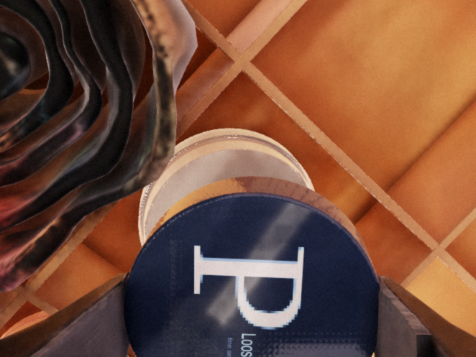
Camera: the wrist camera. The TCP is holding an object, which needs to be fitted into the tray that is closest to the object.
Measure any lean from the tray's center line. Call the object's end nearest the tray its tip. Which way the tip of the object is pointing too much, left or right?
It points too much to the right.

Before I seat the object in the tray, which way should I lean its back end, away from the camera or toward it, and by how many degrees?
Away from the camera, by 5 degrees.

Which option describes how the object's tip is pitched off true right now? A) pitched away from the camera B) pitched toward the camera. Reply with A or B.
A

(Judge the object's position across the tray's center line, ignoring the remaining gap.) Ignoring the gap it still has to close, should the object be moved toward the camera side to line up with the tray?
Yes

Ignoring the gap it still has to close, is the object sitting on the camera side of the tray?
No
